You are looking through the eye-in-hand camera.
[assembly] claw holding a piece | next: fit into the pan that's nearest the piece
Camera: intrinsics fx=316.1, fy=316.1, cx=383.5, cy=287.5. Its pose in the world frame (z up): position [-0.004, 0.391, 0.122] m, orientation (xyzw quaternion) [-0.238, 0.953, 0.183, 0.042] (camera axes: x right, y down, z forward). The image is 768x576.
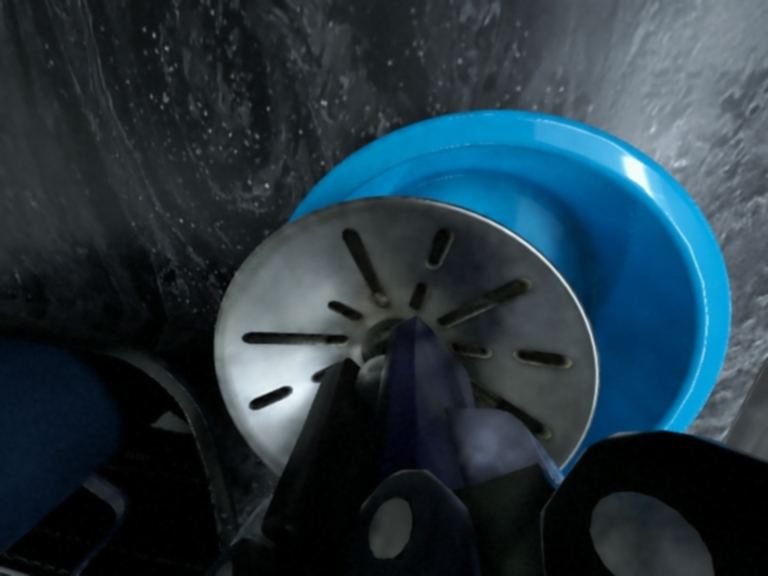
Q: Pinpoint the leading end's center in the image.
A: (399, 350)
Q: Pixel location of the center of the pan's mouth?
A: (466, 358)
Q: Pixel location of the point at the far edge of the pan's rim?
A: (454, 500)
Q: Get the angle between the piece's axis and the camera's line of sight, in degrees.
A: 31
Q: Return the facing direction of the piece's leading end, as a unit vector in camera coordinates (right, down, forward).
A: [0.14, -0.33, 0.93]
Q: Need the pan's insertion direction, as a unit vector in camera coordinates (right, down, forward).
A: [0.17, -0.33, 0.93]
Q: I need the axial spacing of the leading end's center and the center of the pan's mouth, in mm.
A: 2
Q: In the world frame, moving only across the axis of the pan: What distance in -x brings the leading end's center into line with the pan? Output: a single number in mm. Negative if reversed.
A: 17
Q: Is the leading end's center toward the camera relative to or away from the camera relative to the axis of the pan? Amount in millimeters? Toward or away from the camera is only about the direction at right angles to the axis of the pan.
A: 2 mm toward
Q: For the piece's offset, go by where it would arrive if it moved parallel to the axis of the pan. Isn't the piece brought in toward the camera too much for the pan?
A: Yes
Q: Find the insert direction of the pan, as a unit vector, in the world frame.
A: [0.00, 0.00, -1.00]
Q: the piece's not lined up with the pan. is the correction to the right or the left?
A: to the right
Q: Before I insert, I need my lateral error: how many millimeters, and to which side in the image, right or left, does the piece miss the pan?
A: 18 mm, left
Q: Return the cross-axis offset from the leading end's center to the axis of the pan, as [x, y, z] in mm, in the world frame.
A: [-16.8, -6.6, 0.0]
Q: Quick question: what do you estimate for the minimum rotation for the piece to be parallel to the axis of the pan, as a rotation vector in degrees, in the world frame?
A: [-1, 1, 0]
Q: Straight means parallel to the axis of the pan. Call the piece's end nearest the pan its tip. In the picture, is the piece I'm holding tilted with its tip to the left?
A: Yes
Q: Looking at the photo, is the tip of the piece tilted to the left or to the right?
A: To the left.
